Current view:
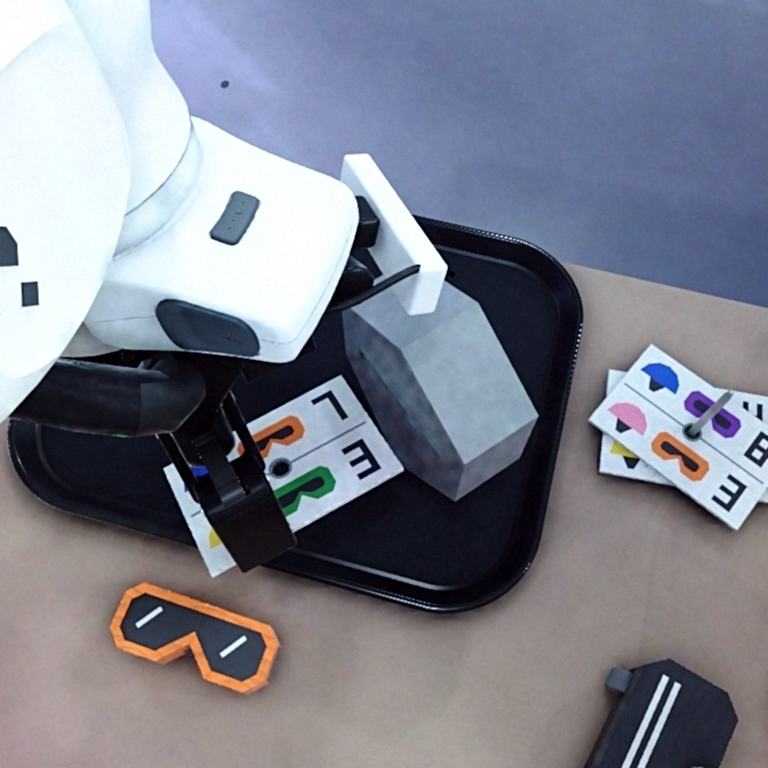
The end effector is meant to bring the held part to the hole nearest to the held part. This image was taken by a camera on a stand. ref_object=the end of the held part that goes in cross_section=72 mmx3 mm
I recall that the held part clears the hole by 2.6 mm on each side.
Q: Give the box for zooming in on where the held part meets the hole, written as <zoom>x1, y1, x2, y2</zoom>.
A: <zoom>70, 240, 530, 700</zoom>
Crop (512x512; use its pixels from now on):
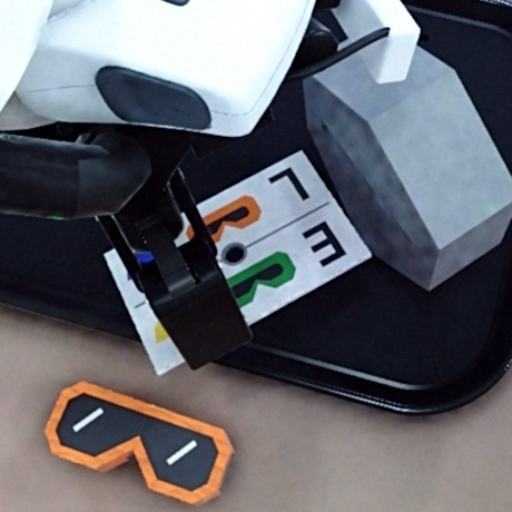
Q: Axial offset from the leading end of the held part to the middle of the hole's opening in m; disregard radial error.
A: 0.0153 m
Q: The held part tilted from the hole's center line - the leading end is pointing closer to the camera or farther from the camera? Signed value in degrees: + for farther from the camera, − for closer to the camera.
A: -3
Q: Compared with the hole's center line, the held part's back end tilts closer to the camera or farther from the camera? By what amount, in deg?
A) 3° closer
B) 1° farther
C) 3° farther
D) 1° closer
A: C
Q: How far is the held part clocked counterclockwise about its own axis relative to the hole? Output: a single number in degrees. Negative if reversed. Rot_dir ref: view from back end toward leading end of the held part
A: 13
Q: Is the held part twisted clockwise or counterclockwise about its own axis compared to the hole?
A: counterclockwise
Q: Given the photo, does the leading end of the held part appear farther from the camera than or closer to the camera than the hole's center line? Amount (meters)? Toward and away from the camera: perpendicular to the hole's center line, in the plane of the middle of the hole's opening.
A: Hard to tell from this view: somewhere between 0.0040 m farther and 0.0150 m farther. I'd look again from closer, or from another side.
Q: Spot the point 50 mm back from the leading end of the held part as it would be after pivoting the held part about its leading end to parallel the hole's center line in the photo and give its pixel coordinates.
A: (247, 255)
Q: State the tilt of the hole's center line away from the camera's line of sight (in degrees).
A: 77°
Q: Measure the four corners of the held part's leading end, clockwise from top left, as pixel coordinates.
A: (301, 150), (370, 253), (371, 256), (302, 153)
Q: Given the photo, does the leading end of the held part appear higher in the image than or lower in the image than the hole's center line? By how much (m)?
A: lower, 0.0001 m
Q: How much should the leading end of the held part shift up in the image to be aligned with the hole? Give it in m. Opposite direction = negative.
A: 0.0001
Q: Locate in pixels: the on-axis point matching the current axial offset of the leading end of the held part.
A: (338, 198)
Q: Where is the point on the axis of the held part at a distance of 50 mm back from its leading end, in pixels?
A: (244, 250)
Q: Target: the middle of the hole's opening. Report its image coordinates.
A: (365, 181)
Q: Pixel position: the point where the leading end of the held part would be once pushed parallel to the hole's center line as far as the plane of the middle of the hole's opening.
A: (360, 184)
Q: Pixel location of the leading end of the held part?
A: (335, 201)
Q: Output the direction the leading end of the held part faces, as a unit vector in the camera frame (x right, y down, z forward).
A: [0.87, -0.46, 0.18]
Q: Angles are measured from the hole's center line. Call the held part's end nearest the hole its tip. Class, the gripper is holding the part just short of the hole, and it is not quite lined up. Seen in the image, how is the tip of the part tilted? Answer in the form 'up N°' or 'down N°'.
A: down 4°
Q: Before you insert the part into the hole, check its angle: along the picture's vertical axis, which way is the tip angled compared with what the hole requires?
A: Down
